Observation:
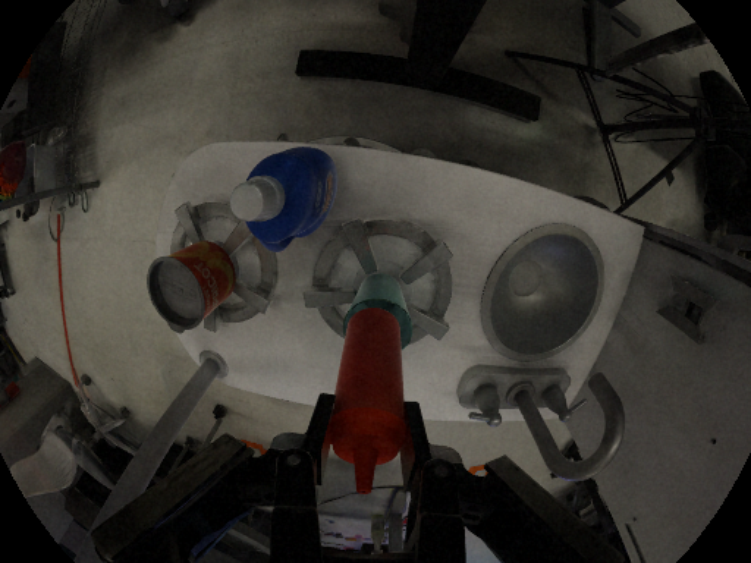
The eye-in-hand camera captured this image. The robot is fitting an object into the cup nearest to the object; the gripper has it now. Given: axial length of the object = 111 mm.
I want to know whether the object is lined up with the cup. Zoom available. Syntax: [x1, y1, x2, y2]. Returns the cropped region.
[220, 240, 490, 510]
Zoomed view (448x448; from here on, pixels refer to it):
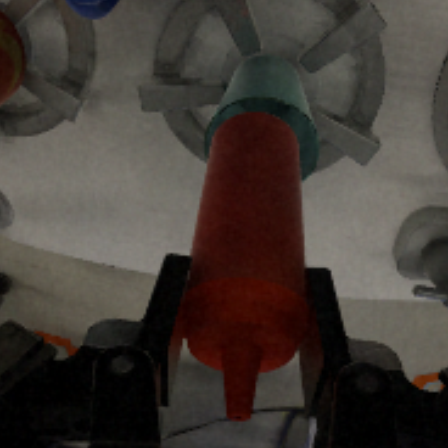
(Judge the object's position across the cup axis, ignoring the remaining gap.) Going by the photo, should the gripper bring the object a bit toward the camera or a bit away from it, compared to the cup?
A bit away from the camera, 5.4 mm.
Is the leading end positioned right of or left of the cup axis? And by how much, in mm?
2.7 mm left
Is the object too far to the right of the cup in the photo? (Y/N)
N
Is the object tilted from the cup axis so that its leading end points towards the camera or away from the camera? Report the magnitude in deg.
3 degrees towards
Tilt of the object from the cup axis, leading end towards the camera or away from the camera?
Towards
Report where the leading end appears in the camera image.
[255, 148]
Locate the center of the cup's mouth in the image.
[261, 149]
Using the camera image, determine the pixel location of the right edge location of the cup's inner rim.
[317, 152]
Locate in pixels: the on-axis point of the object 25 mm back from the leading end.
[252, 187]
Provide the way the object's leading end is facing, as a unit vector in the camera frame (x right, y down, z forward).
[0.03, -0.41, 0.91]
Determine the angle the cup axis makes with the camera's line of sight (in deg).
31
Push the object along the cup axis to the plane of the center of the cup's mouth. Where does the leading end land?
[255, 137]
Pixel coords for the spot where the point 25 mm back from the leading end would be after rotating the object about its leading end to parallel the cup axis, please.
[252, 184]
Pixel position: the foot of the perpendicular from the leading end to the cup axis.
[260, 160]
